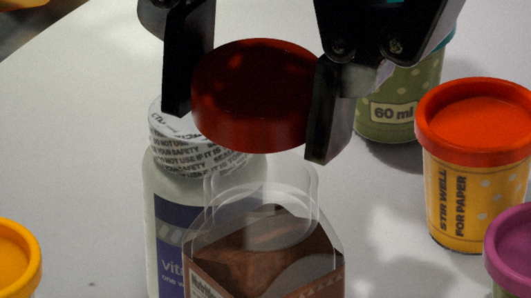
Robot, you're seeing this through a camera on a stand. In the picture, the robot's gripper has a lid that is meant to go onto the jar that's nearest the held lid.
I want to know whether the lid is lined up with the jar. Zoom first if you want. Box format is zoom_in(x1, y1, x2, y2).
zoom_in(100, 28, 370, 298)
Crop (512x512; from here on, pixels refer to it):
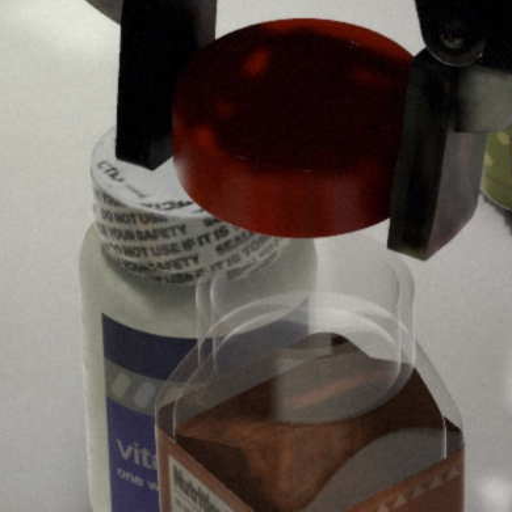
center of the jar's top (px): (305, 289)
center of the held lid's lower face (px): (303, 156)
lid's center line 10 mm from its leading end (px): (303, 110)
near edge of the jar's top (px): (307, 357)
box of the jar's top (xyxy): [195, 224, 413, 357]
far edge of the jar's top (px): (303, 223)
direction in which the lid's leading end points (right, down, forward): [0.00, 0.77, 0.64]
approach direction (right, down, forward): [0.02, 0.80, 0.60]

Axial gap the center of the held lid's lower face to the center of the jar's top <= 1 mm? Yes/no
no
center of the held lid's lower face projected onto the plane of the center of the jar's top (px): (307, 290)

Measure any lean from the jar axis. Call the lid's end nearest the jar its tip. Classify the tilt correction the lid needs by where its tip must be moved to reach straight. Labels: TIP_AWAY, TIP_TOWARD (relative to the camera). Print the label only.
TIP_TOWARD

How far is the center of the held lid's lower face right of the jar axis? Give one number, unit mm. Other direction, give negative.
0
